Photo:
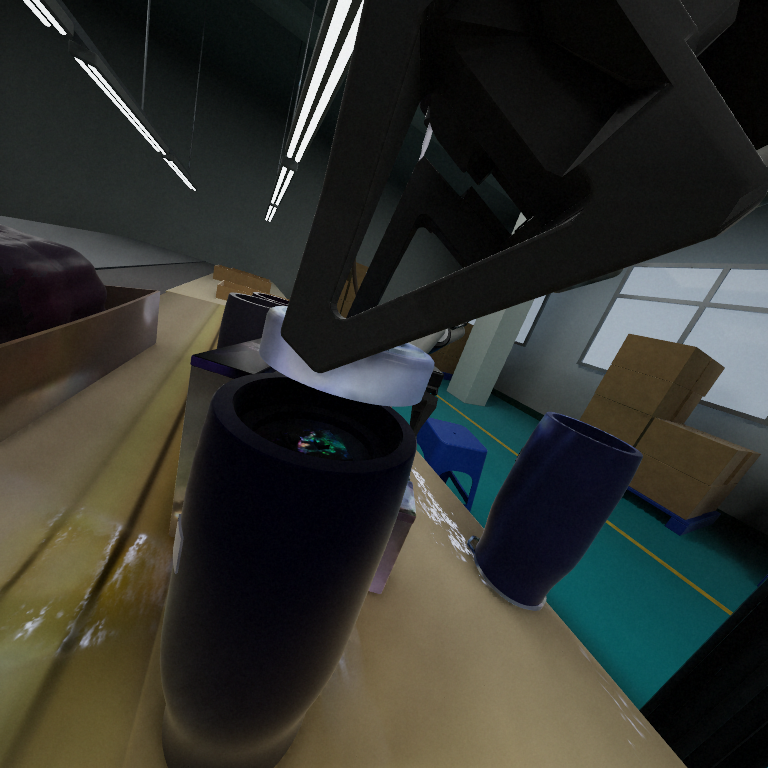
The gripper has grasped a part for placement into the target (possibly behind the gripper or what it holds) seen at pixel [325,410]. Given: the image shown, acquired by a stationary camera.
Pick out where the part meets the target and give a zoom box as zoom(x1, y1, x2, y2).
zoom(110, 230, 480, 600)
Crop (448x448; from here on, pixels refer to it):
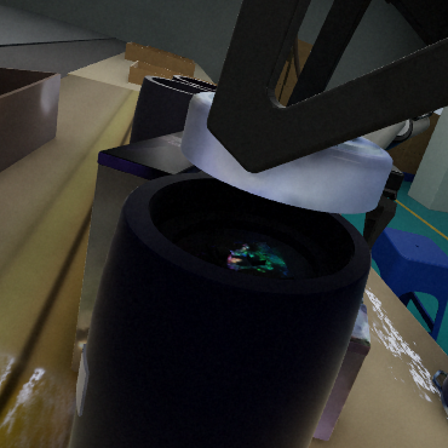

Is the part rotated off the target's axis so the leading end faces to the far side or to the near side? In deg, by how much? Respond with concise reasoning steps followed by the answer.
Leading end at [285, 169]
10 mm back along its center line: [295, 138]
If it were straight, that would be at [294, 138]
The difference has a component of 0.1 px to the far side
At about 0.57 px/mm, that's 0.1 / 0.57 = 0.2 mm
Its top leans asin(0.2 / 10) = 1° that way, so its leading end points to the near side
Answer: 1° to the near side

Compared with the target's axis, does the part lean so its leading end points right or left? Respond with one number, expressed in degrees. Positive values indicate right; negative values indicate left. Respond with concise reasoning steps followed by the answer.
Leading end at [285, 169]
10 mm back along its center line: [295, 138]
If it were straight, that would be at [294, 138]
The difference has a component of 0.2 px right
At about 3.37 px/mm, that's 0.2 / 3.37 = 0.1 mm
Its top leans asin(0.1 / 10) = 1° that way, so its leading end points left
Answer: -1

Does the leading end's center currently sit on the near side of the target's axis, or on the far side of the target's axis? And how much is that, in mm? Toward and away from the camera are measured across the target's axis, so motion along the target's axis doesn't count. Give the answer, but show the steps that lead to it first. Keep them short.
Leading end at [285, 169], target at [261, 218]
Gap along the axis ≈ 17.0 mm
Pushed straight in, it lands at [271, 218]
Its miss has a component of 2.5 px to the far side
Scale that way ≈ 1.3 px/mm
Offset = 2.5 / 1.3 = 1.9 mm
Answer: 1.9 mm to the far side

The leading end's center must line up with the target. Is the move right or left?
Left

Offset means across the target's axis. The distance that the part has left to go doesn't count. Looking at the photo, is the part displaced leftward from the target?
No
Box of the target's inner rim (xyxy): [149, 178, 354, 279]
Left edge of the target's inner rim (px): [159, 190]
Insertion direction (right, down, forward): [-0.31, 0.91, 0.27]
